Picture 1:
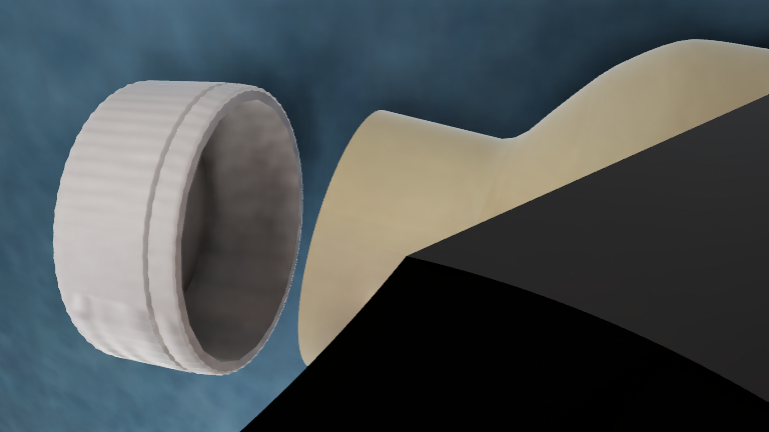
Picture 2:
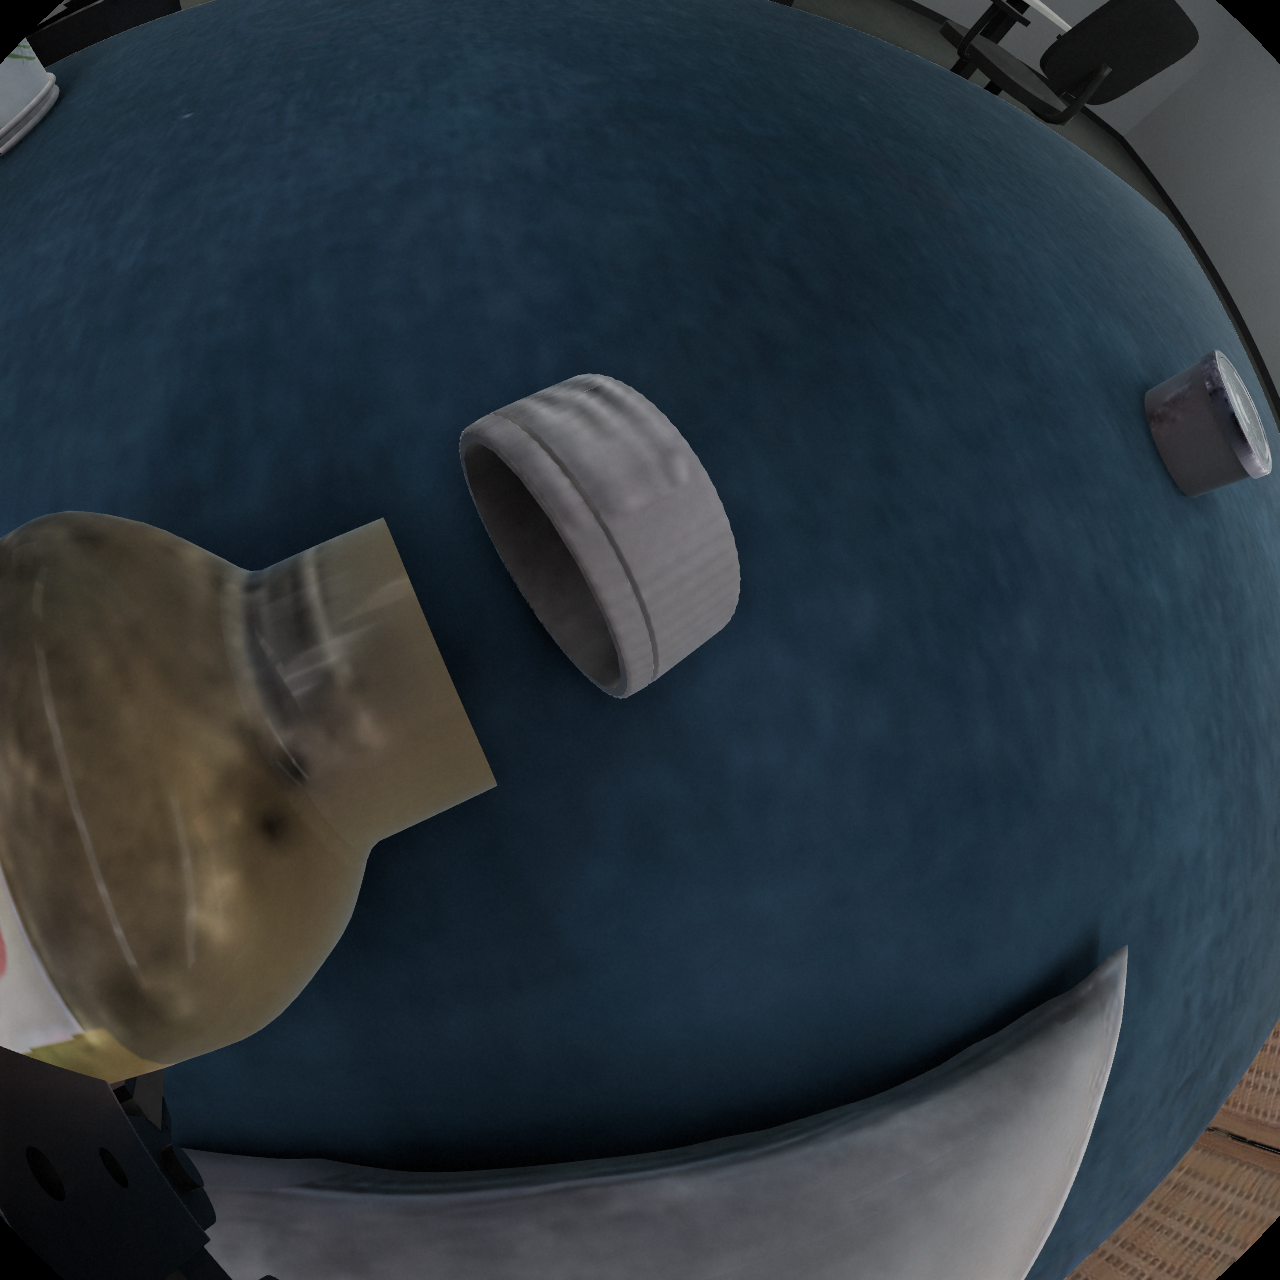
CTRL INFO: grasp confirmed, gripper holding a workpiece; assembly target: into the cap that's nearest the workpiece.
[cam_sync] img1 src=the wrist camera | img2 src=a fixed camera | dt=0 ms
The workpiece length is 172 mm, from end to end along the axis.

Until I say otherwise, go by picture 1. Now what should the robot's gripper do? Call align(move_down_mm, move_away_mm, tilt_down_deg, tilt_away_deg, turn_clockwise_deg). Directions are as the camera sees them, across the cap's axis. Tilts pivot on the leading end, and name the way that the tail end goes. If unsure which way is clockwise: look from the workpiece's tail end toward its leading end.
align(0.5, 3.4, -9, -4, 0)
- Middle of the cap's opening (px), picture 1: x=248, y=231
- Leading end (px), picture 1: x=352, y=239
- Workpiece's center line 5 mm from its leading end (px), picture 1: x=388, y=249
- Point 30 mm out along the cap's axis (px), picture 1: x=457, y=256
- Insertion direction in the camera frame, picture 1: [-0.95, -0.10, 0.29]
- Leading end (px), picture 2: x=435, y=653
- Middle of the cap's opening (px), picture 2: x=535, y=568
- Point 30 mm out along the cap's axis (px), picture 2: x=338, y=696
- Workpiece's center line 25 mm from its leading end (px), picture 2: x=255, y=735
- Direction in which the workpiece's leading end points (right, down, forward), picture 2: [0.85, -0.39, 0.34]
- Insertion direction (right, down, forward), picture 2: [0.79, -0.54, 0.29]
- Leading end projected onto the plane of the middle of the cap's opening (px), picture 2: x=548, y=581
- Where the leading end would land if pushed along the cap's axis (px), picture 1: x=238, y=226
